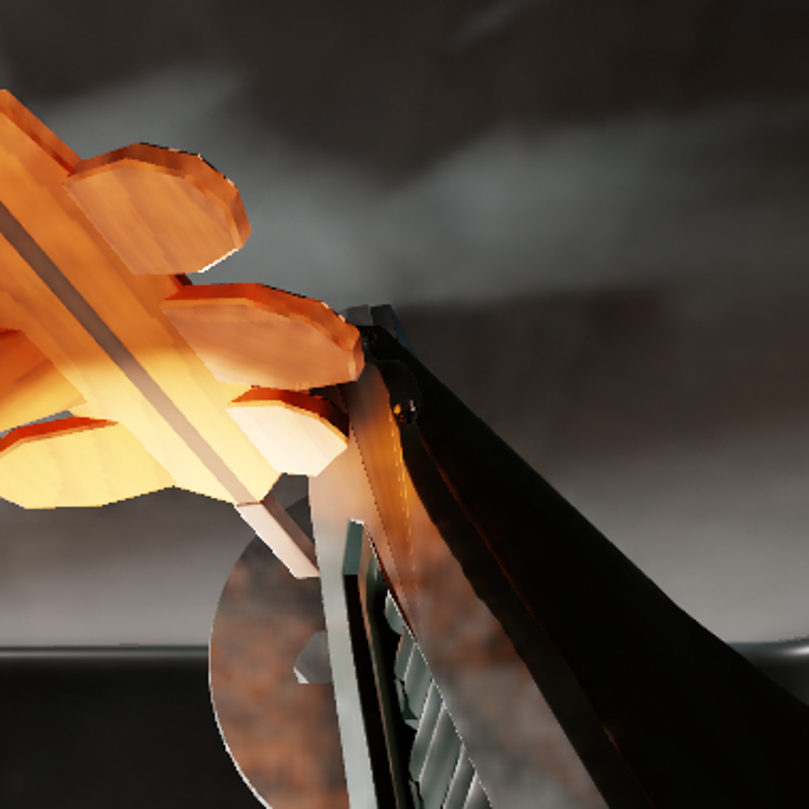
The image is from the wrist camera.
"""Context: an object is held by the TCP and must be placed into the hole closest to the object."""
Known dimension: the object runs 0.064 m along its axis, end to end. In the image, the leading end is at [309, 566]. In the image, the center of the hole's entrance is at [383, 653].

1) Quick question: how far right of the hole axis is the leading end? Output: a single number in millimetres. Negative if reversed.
-3.8

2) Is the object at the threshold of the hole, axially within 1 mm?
no
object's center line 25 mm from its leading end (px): [183, 419]

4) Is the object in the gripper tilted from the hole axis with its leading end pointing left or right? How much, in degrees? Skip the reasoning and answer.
4° right

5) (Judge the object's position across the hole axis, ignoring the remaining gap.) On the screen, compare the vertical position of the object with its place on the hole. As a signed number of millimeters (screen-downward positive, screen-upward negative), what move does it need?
+5.9 mm

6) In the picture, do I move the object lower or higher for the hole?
Move it lower in the picture.
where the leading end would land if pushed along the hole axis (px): [326, 587]

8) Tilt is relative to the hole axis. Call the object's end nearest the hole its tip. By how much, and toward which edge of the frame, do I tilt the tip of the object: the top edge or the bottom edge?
5° toward the top edge
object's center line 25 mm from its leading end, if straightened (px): [206, 440]
